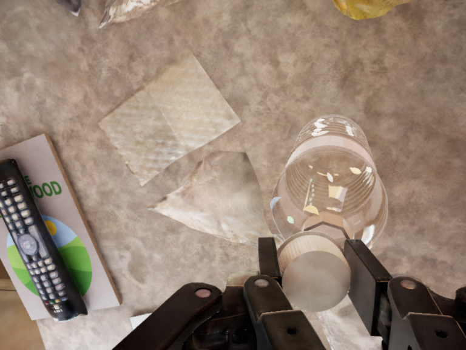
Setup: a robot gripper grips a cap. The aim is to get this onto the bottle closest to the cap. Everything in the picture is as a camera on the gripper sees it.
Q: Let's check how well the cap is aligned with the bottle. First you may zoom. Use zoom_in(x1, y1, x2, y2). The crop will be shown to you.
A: zoom_in(230, 180, 380, 330)
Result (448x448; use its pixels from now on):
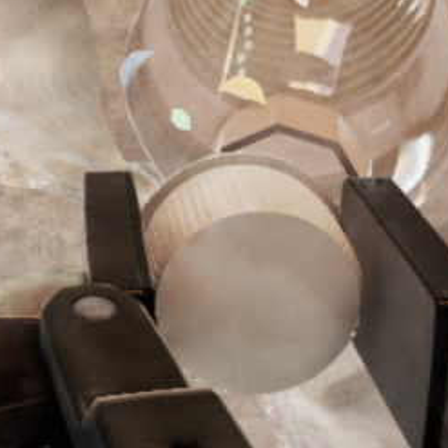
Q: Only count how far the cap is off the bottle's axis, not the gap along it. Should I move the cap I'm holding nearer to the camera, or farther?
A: I should move it nearer.
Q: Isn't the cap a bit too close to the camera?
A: No
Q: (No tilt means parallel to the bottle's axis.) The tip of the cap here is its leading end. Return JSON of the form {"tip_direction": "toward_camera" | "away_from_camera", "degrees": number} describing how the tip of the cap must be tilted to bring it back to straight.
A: {"tip_direction": "toward_camera", "degrees": 5}
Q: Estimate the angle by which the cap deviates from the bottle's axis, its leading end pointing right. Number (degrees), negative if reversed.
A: -13
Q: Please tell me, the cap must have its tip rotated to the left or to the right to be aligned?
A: To the right.
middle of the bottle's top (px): (285, 197)
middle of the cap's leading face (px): (237, 249)
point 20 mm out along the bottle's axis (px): (281, 266)
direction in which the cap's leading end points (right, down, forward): [0.02, -0.24, 0.97]
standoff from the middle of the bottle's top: 12.4 mm
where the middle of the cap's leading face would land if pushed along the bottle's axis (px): (242, 208)
